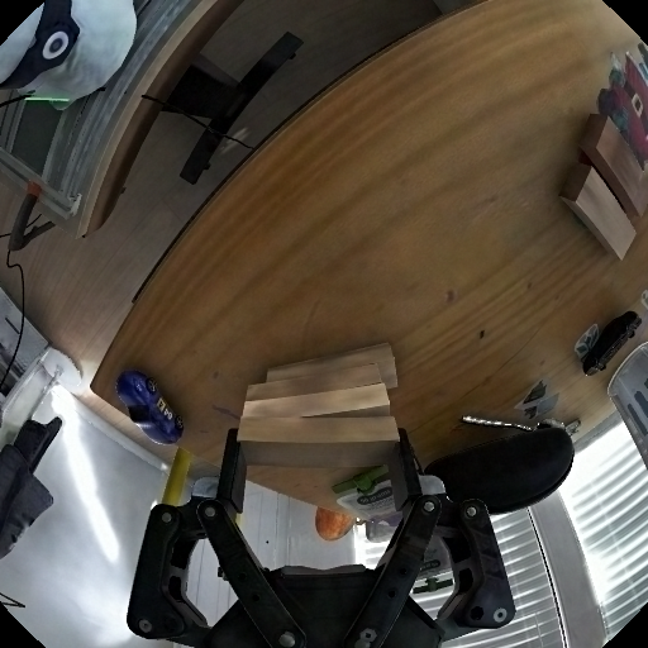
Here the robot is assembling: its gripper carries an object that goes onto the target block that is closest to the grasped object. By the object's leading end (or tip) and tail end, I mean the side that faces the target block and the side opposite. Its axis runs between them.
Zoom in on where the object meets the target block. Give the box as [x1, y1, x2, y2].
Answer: [200, 350, 460, 610]
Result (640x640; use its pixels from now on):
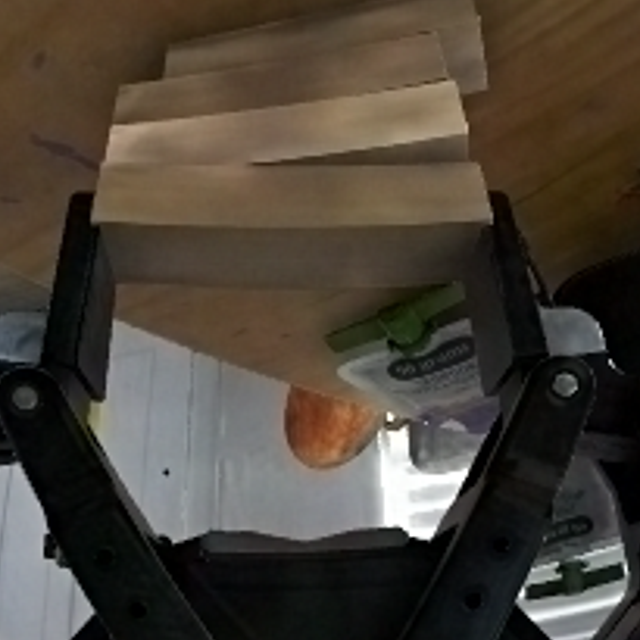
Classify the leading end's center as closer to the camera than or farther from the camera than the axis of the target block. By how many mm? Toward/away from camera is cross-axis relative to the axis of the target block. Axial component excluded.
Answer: 0 mm
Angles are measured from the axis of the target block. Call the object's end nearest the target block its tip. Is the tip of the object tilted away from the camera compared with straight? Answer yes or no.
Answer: yes
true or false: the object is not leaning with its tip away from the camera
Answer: false
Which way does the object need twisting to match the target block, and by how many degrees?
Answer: Counterclockwise, 12°
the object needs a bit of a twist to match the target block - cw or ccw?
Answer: ccw
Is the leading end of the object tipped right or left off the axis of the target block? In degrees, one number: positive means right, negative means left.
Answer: 0
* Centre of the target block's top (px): (289, 194)
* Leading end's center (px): (290, 201)
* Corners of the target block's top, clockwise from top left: (98, 177), (469, 130), (470, 200), (138, 239)
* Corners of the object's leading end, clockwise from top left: (101, 160), (479, 160), (456, 227), (118, 228)
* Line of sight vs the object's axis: 54°
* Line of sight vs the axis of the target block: 56°
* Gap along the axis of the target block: 2 mm
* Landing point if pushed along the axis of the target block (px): (290, 194)
